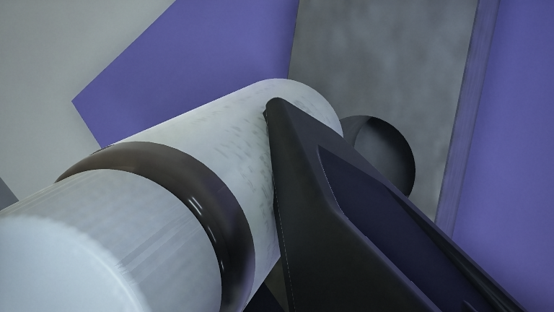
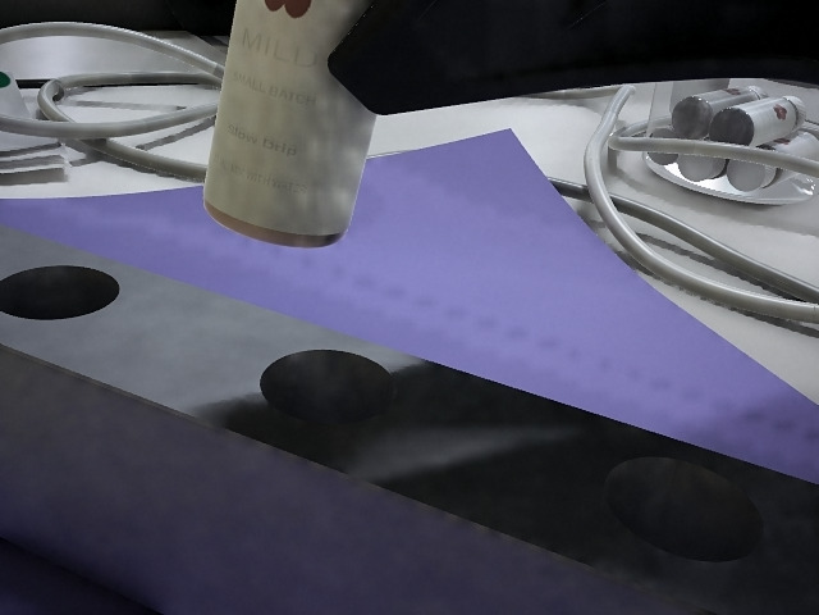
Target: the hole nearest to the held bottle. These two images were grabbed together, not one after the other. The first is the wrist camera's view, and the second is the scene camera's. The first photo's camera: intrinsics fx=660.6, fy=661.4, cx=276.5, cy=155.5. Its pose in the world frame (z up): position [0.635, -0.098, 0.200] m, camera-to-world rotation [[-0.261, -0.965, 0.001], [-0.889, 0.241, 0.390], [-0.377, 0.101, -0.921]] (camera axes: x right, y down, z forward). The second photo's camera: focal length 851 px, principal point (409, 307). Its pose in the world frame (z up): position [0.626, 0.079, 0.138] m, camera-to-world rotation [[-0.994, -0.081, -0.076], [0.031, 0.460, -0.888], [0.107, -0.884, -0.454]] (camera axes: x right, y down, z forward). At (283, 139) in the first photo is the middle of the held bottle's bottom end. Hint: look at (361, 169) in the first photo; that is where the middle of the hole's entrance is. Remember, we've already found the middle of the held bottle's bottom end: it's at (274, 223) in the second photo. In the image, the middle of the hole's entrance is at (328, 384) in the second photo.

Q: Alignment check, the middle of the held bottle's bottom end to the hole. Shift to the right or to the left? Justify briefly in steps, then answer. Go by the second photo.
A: Leading end at (274, 223), hole at (328, 384)
Gap along the axis ≈ 32.4 mm
Pushed straight in, it lands at (268, 390)
Its miss has a component of 60.0 px to the left
Scale that way ≈ 5.53 px/mm
Offset = 60.0 / 5.53 = 10.8 mm
Answer: right
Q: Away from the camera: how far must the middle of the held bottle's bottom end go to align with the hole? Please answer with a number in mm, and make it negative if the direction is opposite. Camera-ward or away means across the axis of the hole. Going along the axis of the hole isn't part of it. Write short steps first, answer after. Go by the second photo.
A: The second photo: leading end at (274, 223), hole at (328, 384)
The first photo: leading end at (283, 139), hole at (361, 169)
Let g be the gap along the axis, d the offset away from the second photo's camera, and s the offset to the right in the second photo
s ≈ -10.9 mm
In the second photo it looks 25.4 mm out along the axis: 0.84 g + 0.54 d + 0.02 s = 25.4
In the first photo it looks 10.8 mm out along the axis: 0.28 g - 0.95 d + 0.12 s = 10.8
Solving: g = 32.5 mm, d = -3.2 mm
Answer: 3.2
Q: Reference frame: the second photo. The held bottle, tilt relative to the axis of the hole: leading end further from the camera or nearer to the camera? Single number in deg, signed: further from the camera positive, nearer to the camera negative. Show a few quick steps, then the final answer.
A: If it were straight, the held bottle would be seen about 68° from end-on
It's seen about 72° from end-on
Its tail end leans 72 - 68 = 4° further from the camera, so its leading end points nearer to the camera
Answer: -4
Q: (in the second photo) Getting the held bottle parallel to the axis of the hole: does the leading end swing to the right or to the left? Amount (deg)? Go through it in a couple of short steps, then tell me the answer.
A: Leading end at (274, 223)
30 mm back along its center line: (314, 36)
If it were straight, that would be at (281, 33)
The difference has a component of 32.2 px to the right
At about 6.83 px/mm, that's 32.2 / 6.83 = 4.7 mm
Its tail end leans asin(4.7 / 30) = 9° that way, so its leading end points to the left
Answer: 9 deg right
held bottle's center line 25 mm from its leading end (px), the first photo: (242, 173)
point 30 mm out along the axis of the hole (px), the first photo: (320, 188)
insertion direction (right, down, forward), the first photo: [0.38, -0.10, 0.92]
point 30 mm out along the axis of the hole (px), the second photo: (340, 234)
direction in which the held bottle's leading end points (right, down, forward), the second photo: [-0.26, 0.89, 0.37]
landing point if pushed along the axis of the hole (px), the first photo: (334, 128)
